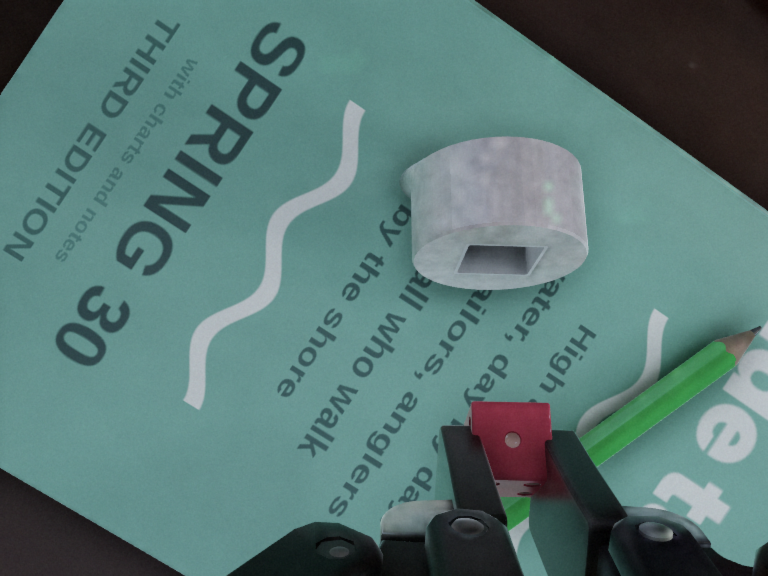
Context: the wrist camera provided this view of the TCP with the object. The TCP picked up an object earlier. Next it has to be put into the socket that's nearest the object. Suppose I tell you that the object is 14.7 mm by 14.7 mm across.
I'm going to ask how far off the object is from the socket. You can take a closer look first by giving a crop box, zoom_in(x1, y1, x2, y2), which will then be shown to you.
zoom_in(240, 40, 710, 510)
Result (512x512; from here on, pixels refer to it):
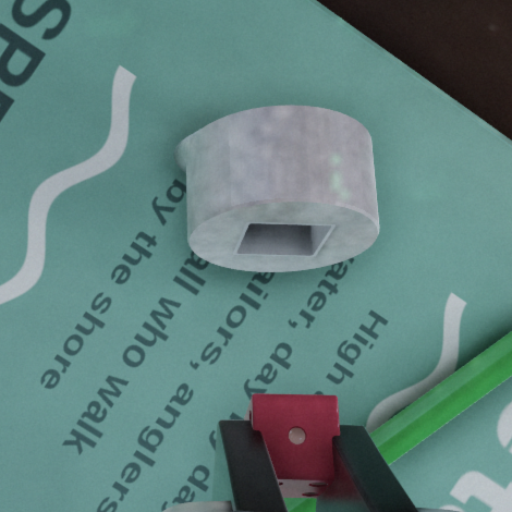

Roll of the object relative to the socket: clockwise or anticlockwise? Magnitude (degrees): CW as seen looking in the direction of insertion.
3° anticlockwise

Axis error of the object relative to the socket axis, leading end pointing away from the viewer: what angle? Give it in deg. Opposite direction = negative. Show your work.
Leading end at x=288, y=406
10 mm back along its center line: x=291, y=461
If it were straight, that would be at x=291, y=462
The difference has a component of 0.8 px toward the viewer
At about 0.87 px/mm, that's 0.8 / 0.87 = 0.9 mm
Its tail end leans asin(0.9 / 10) = 5° that way, so its leading end points away from the viewer
Answer: 5

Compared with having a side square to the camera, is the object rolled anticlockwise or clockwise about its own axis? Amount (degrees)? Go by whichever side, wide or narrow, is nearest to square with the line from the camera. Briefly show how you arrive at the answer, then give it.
Across its leading end, its midline runs from x=247, y=405 to x=329, y=407
Square to the camera, that would run from x=247, y=407 to x=330, y=405
So it's rolled about 9° clockwise
Answer: 9° clockwise

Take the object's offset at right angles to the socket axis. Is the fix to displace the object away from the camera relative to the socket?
Yes

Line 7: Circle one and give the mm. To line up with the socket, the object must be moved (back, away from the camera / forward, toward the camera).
Back, away from the camera, 5.4 mm
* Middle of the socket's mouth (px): x=282, y=240
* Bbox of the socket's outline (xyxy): [236, 223, 332, 255]
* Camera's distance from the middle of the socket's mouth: 18.6 cm

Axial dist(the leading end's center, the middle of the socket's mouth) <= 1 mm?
No
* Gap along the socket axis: 34.1 mm
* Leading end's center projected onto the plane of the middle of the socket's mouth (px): x=279, y=229
